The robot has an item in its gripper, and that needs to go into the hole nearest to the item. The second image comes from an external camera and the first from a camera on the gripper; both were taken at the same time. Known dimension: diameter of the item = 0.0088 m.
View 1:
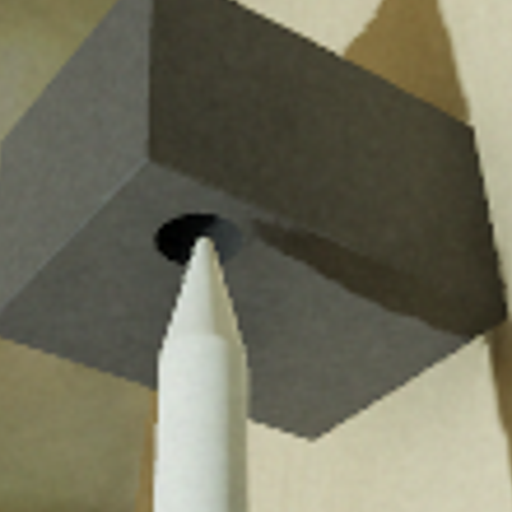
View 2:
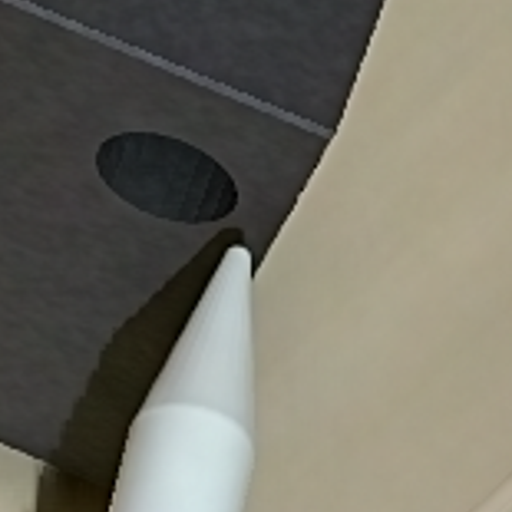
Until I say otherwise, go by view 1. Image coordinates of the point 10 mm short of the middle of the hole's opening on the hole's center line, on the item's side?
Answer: [199, 311]
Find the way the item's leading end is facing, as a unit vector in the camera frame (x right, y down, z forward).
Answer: [0.02, -0.74, 0.67]
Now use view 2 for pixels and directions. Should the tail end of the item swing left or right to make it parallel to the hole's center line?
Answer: Left
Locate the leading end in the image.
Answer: [239, 250]
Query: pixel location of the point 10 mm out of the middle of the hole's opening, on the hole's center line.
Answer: [123, 289]
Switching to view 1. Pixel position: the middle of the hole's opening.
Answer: [199, 241]
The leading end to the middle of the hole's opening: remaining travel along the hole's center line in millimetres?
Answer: 5.5 mm
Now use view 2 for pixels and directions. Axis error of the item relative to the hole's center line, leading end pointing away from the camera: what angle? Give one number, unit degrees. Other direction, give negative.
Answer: 4
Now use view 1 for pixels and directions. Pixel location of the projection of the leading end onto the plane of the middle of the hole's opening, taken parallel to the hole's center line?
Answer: [204, 202]
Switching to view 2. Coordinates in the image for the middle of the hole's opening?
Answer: [166, 178]
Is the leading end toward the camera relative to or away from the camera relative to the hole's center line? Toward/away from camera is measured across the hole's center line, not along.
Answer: Toward
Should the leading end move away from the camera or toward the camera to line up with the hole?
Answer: Away
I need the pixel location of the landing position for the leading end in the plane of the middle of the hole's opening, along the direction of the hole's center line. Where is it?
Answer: [262, 188]
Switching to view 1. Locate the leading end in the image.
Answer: [204, 240]
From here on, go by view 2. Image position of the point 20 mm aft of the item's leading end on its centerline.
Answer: [183, 478]
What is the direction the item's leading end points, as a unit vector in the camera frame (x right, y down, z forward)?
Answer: [0.23, -0.77, 0.59]
